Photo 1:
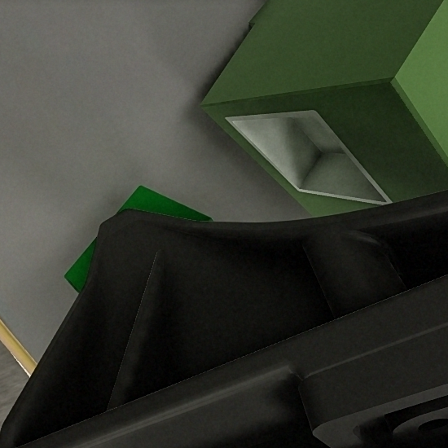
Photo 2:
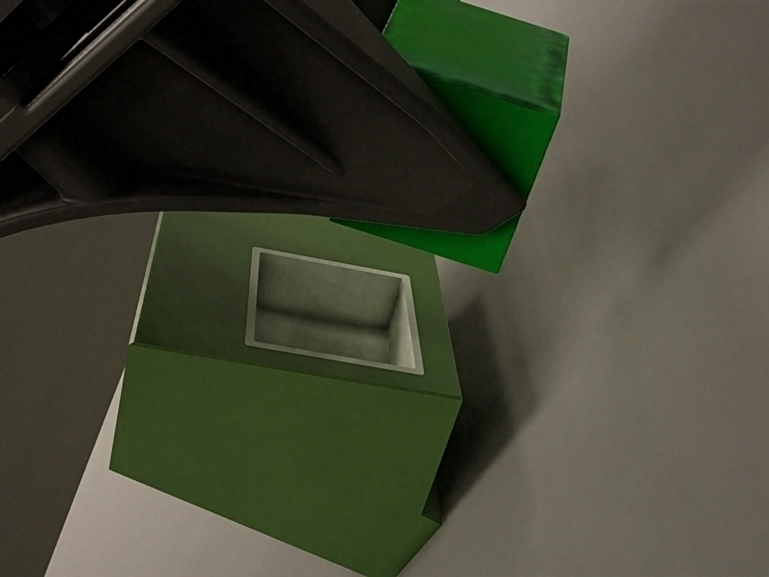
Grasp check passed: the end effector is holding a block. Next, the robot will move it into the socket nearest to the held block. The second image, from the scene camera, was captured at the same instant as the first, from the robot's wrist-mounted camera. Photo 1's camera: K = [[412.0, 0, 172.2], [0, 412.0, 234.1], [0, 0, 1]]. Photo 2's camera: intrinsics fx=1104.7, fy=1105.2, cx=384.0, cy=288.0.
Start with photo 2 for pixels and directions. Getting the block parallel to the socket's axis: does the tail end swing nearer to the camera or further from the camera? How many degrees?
further, 6 degrees

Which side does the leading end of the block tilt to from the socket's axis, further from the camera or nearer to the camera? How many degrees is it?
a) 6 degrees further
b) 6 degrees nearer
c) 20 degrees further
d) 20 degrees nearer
a

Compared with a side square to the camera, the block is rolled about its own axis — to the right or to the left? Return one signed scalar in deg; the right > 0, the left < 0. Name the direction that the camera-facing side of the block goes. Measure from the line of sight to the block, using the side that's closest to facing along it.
1

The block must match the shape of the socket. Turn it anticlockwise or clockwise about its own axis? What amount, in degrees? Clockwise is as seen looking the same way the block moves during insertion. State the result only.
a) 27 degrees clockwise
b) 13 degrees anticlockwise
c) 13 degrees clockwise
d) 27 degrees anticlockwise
b

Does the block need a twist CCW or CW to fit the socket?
It needs a 13° twist CCW.

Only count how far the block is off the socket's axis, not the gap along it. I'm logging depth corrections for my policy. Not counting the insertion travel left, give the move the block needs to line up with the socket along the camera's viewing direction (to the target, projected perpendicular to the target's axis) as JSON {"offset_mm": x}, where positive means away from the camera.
{"offset_mm": 6}

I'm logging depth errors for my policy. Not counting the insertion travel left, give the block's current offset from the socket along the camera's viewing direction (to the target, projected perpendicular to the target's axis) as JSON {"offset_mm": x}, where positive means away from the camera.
{"offset_mm": -6}

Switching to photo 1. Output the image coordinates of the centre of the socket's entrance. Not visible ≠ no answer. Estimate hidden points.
(305, 159)

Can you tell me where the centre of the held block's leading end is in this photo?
(204, 234)

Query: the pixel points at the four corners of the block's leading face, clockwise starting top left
(139, 183), (211, 216), (269, 286), (198, 246)

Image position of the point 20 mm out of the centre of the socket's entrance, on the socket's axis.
(271, 211)

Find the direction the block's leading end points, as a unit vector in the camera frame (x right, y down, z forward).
[0.62, -0.77, 0.13]

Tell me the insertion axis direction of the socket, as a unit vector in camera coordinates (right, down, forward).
[0.55, -0.83, 0.07]

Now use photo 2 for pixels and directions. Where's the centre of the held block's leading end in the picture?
(426, 202)

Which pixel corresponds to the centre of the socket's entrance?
(333, 307)

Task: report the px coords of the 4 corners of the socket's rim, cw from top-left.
(259, 251), (402, 278), (415, 368), (253, 341)

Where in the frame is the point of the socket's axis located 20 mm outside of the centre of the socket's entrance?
(352, 237)

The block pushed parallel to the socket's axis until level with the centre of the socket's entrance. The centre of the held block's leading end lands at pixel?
(385, 335)

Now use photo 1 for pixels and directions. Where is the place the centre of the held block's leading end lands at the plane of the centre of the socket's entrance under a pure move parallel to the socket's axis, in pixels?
(264, 142)

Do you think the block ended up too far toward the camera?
No

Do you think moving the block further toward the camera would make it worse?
No
